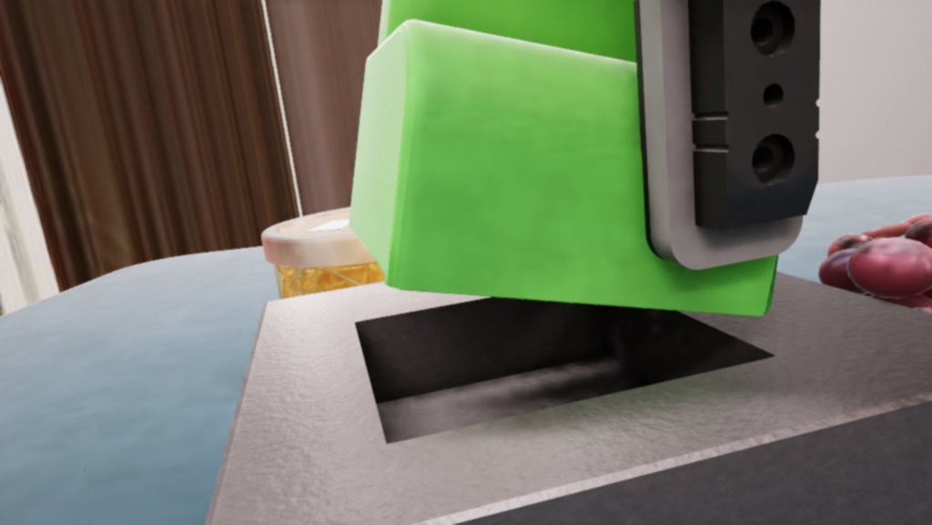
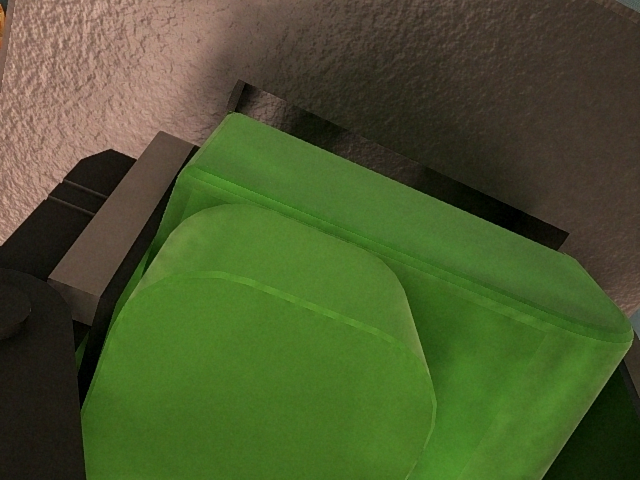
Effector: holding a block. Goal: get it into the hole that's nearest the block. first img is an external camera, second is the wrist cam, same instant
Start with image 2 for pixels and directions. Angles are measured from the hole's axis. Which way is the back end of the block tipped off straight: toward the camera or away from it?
The back end is tipped toward the camera.

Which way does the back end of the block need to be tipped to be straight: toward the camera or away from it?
The back end needs to be tipped away from the camera.

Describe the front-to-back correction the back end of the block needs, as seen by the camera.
Leaning away from the camera

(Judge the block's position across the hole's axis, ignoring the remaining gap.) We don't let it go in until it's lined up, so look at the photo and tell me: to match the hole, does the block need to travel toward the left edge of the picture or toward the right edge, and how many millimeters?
Toward the left edge, 1.0 mm

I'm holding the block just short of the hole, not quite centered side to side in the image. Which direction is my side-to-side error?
Rightward.

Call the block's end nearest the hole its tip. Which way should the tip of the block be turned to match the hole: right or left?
Right
